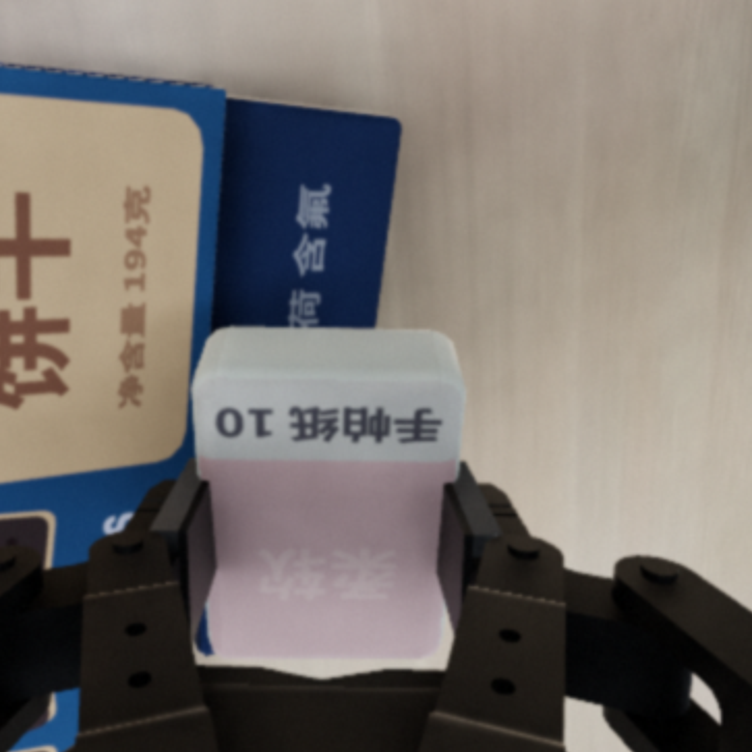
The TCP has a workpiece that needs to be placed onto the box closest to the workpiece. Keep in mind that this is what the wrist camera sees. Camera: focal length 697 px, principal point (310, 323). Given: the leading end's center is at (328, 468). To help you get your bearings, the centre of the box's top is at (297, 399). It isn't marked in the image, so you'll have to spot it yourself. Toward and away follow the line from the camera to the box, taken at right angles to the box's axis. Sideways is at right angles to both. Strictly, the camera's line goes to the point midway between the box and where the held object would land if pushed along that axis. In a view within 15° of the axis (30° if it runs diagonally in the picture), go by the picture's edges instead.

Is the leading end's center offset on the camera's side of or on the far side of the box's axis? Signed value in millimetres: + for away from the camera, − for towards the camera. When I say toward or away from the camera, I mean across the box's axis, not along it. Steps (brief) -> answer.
Leading end at (328, 468), box at (297, 399)
Gap along the axis ≈ 40.4 mm
Pushed straight on, it lands at (263, 405)
Its miss has a component of 21.2 px towards the camera
Scale that way ≈ 2.92 px/mm
Offset = 21.2 / 2.92 = 7.3 mm
Answer: -7.3
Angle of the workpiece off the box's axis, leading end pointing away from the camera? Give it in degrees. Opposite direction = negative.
13
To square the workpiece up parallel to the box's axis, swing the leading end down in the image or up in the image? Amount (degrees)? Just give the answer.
down, 25 degrees
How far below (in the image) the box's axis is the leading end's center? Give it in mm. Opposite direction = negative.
7.8
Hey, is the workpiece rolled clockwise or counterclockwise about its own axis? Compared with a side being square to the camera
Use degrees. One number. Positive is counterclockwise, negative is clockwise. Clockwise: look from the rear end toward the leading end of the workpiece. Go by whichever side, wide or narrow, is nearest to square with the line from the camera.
-1
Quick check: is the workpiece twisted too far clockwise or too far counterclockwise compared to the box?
counterclockwise
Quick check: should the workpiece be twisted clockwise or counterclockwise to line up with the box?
clockwise
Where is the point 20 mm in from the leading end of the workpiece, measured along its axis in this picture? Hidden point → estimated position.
(328, 526)
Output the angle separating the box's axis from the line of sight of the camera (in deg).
34 degrees
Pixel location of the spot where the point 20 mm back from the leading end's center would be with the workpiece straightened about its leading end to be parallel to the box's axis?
(372, 510)
